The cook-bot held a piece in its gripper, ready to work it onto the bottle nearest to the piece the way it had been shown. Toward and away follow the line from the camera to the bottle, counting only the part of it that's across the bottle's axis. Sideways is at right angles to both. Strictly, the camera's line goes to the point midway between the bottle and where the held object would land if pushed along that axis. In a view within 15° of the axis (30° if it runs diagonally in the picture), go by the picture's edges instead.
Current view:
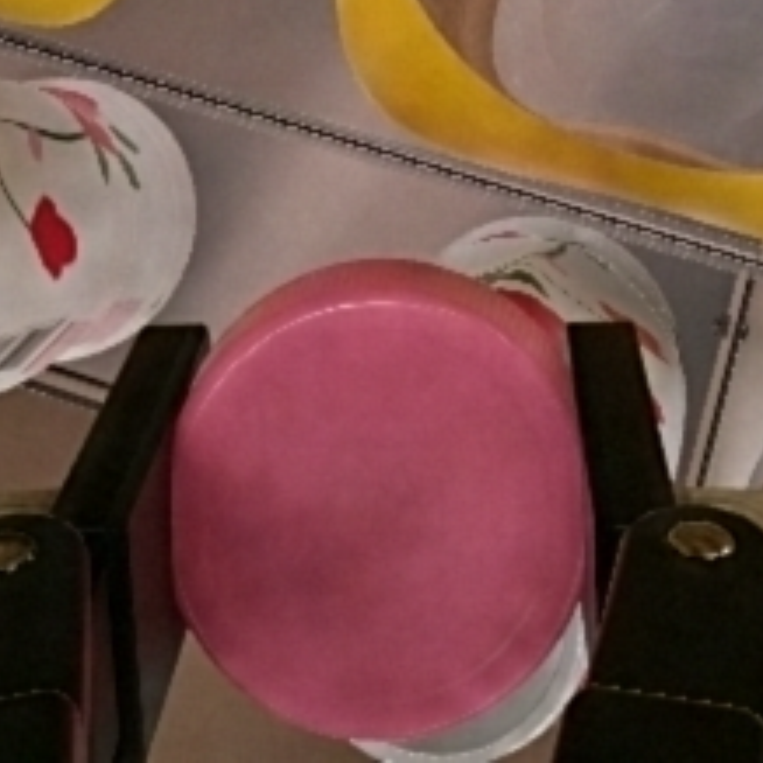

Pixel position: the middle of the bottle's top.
(432, 611)

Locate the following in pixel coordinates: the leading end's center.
(384, 477)

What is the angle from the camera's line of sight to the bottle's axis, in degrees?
18°

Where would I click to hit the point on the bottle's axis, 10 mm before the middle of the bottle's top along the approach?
(420, 639)

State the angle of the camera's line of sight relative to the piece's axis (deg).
15°

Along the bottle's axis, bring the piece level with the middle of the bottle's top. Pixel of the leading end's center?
(432, 410)

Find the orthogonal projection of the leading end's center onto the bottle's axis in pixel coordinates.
(383, 727)

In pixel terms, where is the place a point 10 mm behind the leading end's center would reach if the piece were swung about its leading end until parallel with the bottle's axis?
(366, 503)

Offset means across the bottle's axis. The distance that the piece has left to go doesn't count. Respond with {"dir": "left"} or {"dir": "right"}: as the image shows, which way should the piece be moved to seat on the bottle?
{"dir": "right"}

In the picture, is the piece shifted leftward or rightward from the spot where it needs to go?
It's shifted leftward.

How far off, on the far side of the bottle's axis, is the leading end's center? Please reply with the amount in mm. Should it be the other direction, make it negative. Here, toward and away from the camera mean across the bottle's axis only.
-19.4

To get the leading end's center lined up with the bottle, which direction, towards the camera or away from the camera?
Away

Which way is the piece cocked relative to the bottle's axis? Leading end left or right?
Left

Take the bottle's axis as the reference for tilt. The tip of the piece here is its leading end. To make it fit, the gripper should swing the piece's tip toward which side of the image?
Right

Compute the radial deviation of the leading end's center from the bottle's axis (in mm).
22.2 mm
